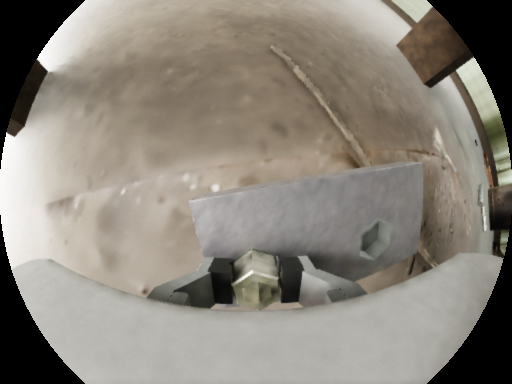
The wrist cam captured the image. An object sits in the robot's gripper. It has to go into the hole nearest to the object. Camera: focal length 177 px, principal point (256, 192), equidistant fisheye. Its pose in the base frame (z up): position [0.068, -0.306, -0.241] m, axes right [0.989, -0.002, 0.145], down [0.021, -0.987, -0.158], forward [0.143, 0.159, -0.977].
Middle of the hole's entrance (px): (256, 270)
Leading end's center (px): (255, 268)
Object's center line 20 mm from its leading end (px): (256, 290)
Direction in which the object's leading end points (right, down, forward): [-0.02, -0.11, 0.99]
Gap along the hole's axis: 0.6 mm
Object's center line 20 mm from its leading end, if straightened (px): (256, 291)
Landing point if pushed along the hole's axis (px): (255, 267)
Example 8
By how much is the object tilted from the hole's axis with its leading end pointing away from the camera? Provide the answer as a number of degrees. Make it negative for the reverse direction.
1
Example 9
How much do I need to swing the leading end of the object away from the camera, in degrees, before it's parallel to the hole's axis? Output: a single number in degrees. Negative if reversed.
-1
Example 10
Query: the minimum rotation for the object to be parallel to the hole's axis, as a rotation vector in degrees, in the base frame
[1, 0, 0]
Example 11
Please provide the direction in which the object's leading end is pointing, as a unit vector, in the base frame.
[0.12, 0.27, -0.96]
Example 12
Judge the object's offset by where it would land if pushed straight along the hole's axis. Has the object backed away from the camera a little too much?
No
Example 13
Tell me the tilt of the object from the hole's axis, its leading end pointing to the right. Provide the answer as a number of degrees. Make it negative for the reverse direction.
-1
